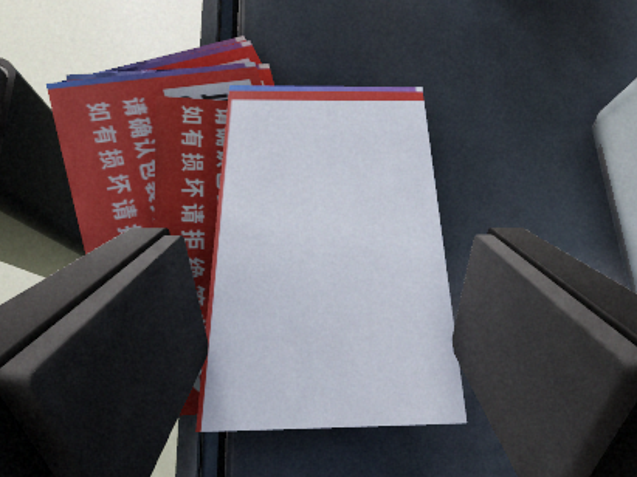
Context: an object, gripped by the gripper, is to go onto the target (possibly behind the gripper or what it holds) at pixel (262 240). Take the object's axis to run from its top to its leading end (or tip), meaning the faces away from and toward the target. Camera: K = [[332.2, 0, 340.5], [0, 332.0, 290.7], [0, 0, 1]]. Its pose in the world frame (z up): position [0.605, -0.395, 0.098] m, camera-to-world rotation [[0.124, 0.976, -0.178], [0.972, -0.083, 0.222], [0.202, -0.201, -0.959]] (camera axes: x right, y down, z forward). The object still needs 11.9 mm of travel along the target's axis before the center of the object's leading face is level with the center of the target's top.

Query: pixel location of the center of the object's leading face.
[329, 228]

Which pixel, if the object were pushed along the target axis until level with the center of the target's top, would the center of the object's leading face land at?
[322, 244]

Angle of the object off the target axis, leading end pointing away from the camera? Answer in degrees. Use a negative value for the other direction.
-5

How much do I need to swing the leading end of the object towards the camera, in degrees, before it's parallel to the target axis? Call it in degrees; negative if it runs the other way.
-5

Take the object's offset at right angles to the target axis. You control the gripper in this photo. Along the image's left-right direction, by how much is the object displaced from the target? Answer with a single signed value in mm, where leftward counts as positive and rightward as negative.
-16.1 mm

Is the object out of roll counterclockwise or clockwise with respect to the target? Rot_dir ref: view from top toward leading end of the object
clockwise

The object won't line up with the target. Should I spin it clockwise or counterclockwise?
Spin it 4° counterclockwise.

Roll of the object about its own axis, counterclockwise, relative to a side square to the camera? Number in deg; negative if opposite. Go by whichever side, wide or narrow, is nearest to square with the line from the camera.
1

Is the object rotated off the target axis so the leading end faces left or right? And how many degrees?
right, 10°

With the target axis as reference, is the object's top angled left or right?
left

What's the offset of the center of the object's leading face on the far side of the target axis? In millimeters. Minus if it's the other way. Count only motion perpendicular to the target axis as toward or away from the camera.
2.4

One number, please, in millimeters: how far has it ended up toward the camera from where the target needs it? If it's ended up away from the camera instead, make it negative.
-2.4 mm

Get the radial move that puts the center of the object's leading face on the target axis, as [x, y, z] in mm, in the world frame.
[-2.0, -16.1, 0.0]

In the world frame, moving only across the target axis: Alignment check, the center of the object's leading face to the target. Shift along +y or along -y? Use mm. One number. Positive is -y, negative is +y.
16.1

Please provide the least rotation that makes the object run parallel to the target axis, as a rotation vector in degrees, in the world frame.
[-9, 7, 0]
